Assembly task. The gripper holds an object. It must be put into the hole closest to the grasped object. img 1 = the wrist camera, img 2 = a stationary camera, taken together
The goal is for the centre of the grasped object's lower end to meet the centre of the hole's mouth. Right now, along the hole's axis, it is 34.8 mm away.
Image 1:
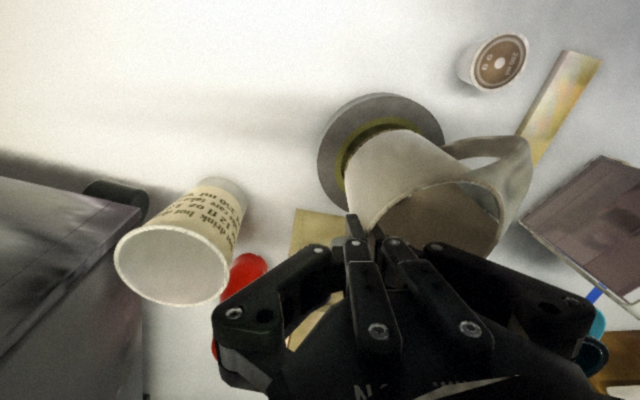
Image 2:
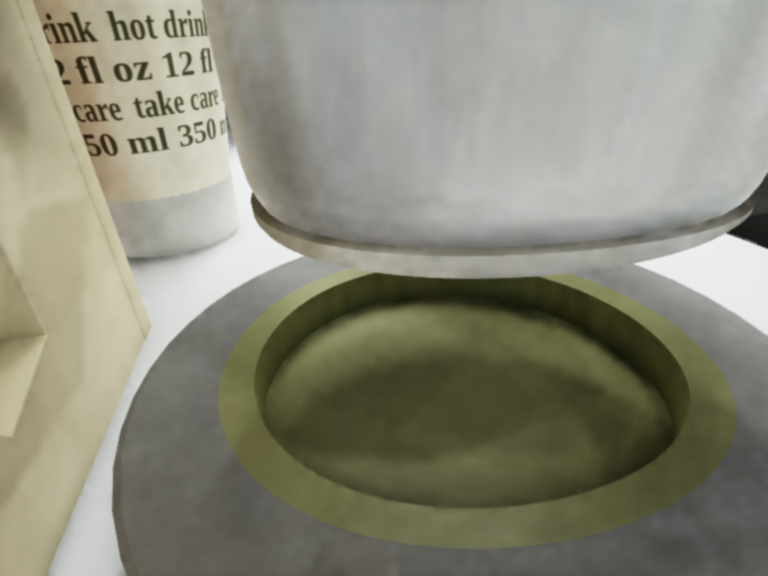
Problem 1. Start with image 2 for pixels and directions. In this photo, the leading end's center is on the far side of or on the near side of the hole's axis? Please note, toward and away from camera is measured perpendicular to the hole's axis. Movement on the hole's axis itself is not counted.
far side
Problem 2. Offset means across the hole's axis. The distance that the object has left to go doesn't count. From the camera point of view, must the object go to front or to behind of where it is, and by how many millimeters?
To front, 6 mm
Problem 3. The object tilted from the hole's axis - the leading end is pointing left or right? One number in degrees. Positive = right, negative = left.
1
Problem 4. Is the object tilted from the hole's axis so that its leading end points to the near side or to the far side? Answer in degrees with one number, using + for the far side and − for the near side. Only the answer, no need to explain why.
1
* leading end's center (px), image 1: [387, 172]
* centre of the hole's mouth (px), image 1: [380, 164]
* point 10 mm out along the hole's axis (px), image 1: [383, 167]
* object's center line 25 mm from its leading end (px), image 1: [395, 184]
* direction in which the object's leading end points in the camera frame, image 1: [-0.04, -0.51, 0.86]
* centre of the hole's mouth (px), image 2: [458, 350]
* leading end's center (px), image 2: [481, 183]
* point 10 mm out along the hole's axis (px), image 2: [460, 311]
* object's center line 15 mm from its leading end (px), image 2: [485, 97]
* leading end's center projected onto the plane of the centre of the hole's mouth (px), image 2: [471, 335]
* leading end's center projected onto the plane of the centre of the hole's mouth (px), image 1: [378, 159]
